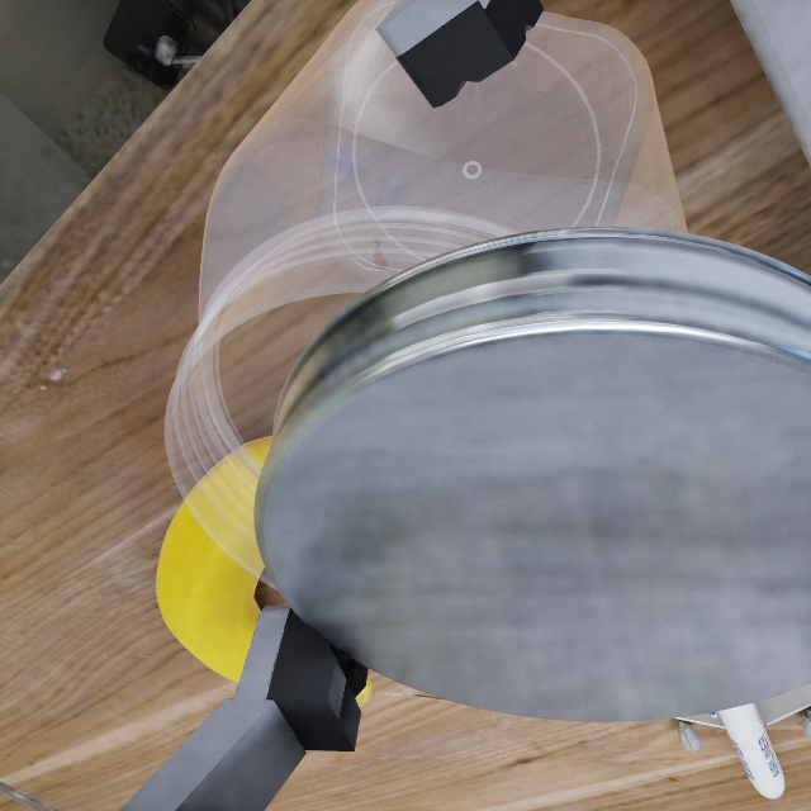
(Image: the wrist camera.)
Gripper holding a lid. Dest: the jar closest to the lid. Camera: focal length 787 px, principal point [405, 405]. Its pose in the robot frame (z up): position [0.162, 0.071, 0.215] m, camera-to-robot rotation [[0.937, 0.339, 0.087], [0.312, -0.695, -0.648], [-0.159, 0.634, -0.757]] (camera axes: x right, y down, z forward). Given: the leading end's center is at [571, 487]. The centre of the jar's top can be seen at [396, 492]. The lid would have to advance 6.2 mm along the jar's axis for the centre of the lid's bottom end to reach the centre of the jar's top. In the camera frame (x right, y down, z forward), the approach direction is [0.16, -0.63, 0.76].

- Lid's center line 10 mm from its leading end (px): [574, 547]
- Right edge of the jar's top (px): [643, 526]
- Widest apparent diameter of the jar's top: 491 px
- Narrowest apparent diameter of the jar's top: 339 px
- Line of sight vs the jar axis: 47°
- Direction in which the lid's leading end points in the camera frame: [0.12, -0.70, 0.71]
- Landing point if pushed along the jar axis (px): [571, 456]
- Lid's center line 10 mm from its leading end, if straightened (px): [572, 542]
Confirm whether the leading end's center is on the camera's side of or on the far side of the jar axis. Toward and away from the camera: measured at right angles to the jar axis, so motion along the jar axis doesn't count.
Camera's side
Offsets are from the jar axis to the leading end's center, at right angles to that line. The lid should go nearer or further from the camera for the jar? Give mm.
Further, 13 mm.
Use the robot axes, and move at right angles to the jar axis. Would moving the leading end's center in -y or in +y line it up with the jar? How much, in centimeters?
1.9 cm -y
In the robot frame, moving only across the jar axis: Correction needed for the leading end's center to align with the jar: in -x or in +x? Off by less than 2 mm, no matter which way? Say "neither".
-x
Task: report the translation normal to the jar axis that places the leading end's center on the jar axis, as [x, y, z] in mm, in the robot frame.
[-20.8, -19.4, 0.0]
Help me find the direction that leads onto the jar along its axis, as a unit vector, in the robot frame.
[0.00, 0.00, -1.00]
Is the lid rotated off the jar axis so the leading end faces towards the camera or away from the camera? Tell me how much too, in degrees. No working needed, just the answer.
5° towards
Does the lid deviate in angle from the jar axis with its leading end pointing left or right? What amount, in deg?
3° left
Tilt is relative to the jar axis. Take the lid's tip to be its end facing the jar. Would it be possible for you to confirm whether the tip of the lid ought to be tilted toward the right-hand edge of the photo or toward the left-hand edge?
It ought to be tilted toward the right-hand edge.
